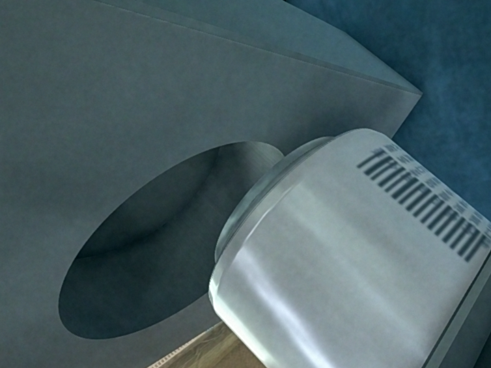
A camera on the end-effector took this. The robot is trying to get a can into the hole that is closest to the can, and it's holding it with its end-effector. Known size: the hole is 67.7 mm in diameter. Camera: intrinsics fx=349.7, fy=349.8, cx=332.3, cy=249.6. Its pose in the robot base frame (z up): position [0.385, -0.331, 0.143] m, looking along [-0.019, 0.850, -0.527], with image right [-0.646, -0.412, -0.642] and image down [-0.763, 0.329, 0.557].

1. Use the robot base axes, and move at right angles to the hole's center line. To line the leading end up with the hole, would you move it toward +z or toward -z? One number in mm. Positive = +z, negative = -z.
22.9

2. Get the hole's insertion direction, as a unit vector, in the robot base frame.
[0.98, 0.22, 0.00]

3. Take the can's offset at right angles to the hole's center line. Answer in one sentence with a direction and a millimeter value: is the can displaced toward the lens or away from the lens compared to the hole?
It is displaced 2.7 mm away from the lens.

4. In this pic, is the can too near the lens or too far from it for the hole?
Too far

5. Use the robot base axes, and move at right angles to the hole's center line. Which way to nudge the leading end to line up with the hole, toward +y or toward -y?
+y

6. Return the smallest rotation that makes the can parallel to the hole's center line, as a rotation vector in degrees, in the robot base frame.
[0, 0, 0]

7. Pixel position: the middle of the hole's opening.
[198, 246]

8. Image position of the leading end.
[284, 208]

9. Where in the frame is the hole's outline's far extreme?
[236, 267]

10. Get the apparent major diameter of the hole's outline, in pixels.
277 px

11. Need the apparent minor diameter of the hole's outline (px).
123 px

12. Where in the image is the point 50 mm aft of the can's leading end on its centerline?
[418, 334]

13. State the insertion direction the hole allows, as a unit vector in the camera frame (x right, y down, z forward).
[-0.72, -0.67, 0.17]

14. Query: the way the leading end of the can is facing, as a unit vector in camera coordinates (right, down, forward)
[-0.72, -0.67, 0.17]

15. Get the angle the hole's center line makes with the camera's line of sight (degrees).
65°

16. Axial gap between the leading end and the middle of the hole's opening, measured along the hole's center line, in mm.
8.4 mm

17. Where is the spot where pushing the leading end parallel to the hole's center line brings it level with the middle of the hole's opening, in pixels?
[264, 189]
